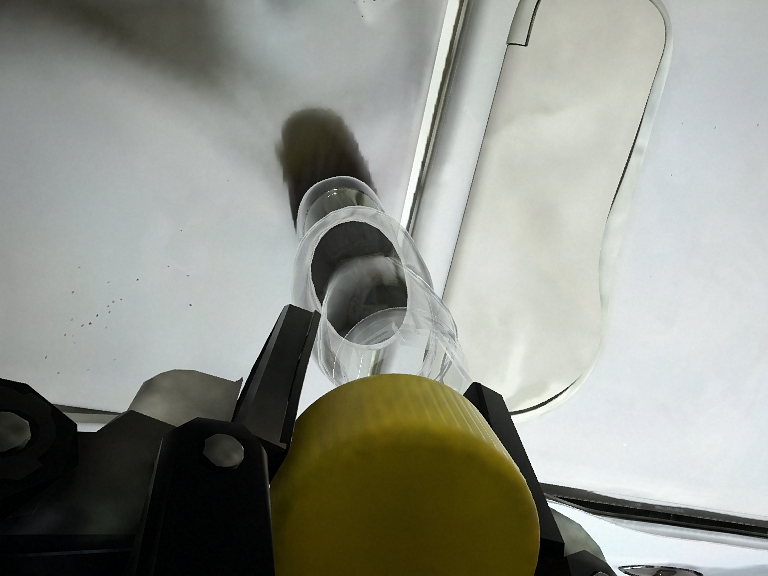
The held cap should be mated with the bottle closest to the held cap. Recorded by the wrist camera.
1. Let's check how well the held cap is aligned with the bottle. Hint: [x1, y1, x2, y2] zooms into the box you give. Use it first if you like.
[130, 206, 500, 576]
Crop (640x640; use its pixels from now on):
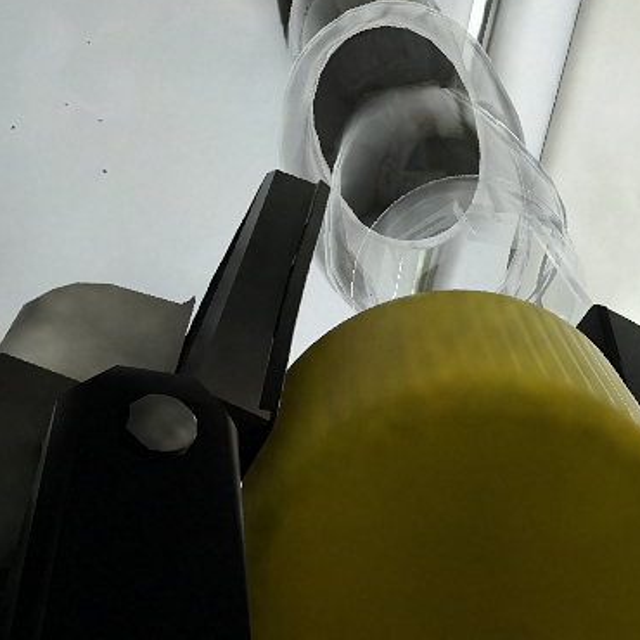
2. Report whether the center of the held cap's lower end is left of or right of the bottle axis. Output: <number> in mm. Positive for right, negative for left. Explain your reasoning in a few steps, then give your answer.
Leading end at [446, 475], bottle at [489, 340]
Gap along the axis ≈ 30.5 mm
Pushed straight on, it lands at [413, 330]
Its miss has a component of 69.4 px left
Scale that way ≈ 8.07 px/mm
Offset = 69.4 / 8.07 = 8.6 mm
Final answer: -8.6
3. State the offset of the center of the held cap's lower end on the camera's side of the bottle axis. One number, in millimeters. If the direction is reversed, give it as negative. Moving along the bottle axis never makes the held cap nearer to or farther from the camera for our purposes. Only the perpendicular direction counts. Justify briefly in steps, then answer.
Leading end at [446, 475], bottle at [489, 340]
Gap along the axis ≈ 30.5 mm
Pushed straight on, it lands at [413, 330]
Its miss has a component of 34.5 px towards the camera
Scale that way ≈ 7.43 px/mm
Offset = 34.5 / 7.43 = 4.6 mm
Final answer: 4.6
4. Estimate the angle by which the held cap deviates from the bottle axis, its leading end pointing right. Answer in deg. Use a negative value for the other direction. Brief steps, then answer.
Leading end at [446, 475]
10 mm back along its center line: [465, 552]
If it were straight, that would be at [464, 553]
The difference has a component of 1.0 px right
At about 13.23 px/mm, that's 1.0 / 13.23 = 0.1 mm
Its rear end leans asin(0.1 / 10) = 1° that way, so its leading end points left
Final answer: -1
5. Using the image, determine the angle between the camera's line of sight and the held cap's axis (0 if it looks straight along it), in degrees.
34°
